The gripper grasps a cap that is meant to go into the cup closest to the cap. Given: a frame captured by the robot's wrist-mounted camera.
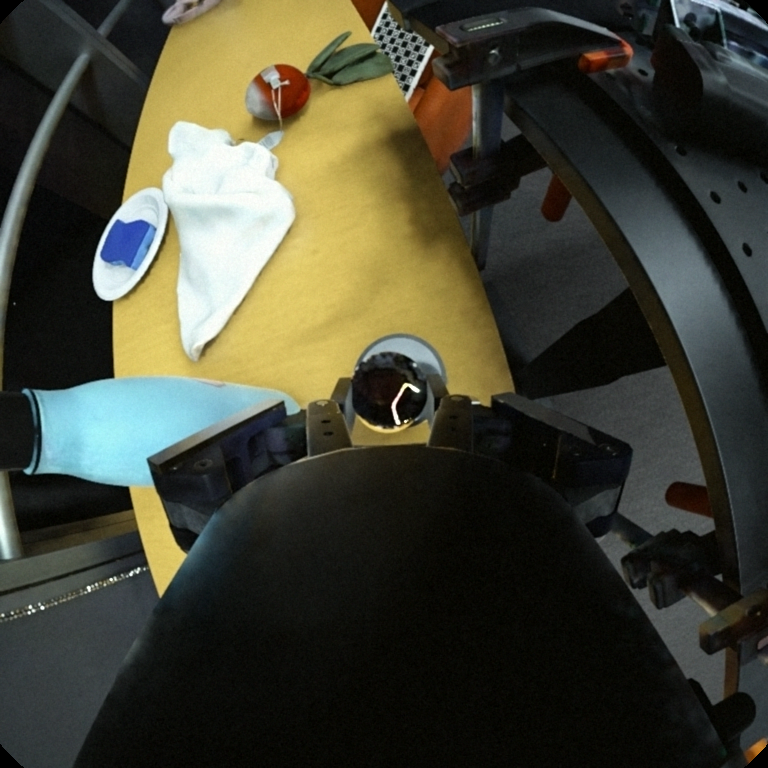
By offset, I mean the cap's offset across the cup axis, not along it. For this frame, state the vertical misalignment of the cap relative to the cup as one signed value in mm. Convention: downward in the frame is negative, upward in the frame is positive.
-11.5 mm
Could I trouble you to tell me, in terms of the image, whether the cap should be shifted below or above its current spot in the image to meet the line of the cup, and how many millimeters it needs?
Above, 11.5 mm
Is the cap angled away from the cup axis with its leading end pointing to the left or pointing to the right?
left
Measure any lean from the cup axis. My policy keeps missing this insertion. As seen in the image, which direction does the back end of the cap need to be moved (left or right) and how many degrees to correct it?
Left, 14.4 degrees
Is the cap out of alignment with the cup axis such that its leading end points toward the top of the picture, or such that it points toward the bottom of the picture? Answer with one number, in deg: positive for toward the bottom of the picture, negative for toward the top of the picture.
4.8
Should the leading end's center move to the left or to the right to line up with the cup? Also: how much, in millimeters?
2.6 mm right
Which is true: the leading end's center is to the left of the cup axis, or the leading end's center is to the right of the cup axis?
left
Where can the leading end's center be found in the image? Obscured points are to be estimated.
(387, 398)
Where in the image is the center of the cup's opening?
(398, 380)
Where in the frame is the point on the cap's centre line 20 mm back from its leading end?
(388, 393)
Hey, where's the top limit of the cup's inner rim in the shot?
(398, 338)
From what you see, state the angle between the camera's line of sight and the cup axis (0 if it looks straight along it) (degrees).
12.3
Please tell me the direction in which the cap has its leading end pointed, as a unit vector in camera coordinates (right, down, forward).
[-0.02, 0.17, 0.99]
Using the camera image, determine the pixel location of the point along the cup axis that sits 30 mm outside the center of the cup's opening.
(387, 375)
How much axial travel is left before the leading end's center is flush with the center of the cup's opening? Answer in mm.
Can't tell exactly from nearly end-on: about 16 to 38 mm. A look from the side would help.
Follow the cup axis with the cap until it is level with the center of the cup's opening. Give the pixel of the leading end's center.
(394, 399)
